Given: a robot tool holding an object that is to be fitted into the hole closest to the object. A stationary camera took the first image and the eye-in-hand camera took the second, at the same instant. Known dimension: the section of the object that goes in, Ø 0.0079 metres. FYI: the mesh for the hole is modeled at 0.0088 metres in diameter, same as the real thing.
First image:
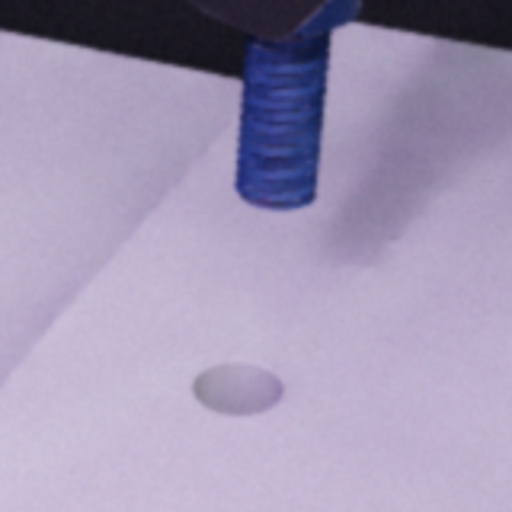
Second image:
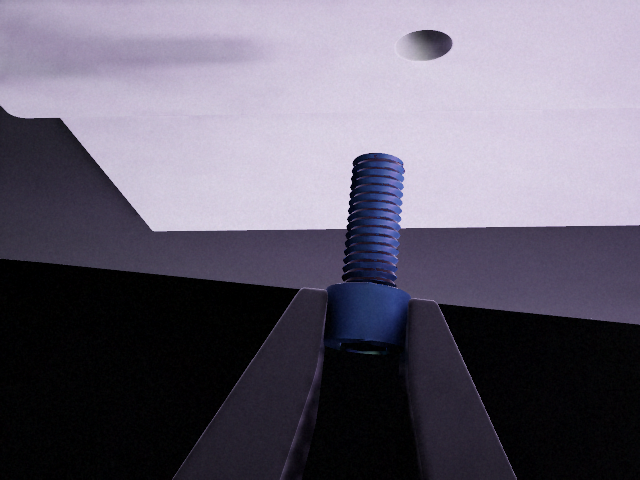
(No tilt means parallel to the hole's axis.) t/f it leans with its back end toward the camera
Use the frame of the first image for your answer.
false
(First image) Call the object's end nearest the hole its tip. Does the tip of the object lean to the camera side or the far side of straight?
It leans to the camera side, by 6°.
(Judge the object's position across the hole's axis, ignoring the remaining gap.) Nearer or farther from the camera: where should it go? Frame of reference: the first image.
nearer
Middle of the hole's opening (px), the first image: (237, 387)
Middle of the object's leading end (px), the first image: (274, 192)
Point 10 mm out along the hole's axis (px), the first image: (240, 310)
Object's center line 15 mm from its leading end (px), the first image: (286, 56)
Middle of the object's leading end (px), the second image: (378, 163)
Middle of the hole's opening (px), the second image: (423, 46)
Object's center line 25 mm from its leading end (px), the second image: (365, 327)
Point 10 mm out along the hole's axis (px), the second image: (426, 103)
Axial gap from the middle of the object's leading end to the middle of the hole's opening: 19.8 mm
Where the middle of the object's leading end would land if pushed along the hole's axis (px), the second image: (375, 48)
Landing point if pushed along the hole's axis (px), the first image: (267, 347)
